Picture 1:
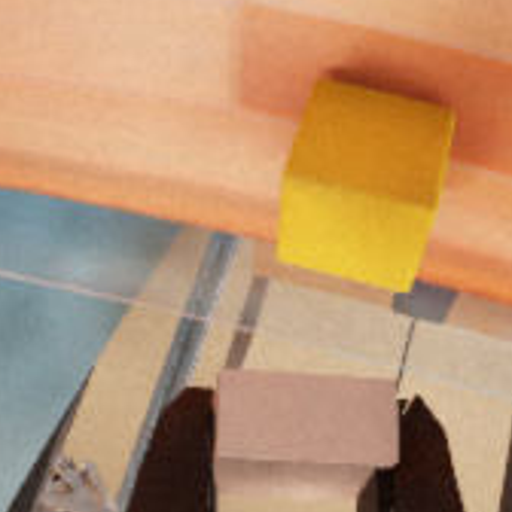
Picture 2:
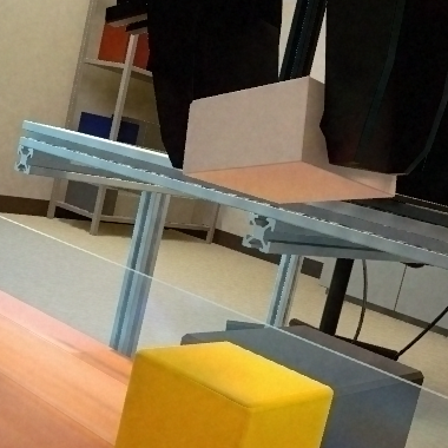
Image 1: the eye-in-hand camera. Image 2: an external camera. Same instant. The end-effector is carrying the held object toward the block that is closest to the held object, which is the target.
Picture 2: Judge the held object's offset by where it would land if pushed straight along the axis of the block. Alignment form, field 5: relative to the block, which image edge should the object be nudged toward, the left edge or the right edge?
Left edge
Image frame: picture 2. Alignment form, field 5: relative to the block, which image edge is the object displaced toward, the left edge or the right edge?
Right edge
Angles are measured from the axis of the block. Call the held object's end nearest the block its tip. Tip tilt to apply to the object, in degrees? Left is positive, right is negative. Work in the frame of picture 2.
+8°
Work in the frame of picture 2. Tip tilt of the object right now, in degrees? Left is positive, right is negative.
-8°
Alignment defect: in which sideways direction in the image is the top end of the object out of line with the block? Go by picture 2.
Left
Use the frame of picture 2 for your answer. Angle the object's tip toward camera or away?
away
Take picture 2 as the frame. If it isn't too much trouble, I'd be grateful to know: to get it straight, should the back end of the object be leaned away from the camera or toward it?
Toward
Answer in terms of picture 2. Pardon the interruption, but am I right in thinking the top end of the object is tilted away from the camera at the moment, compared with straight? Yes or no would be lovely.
Yes
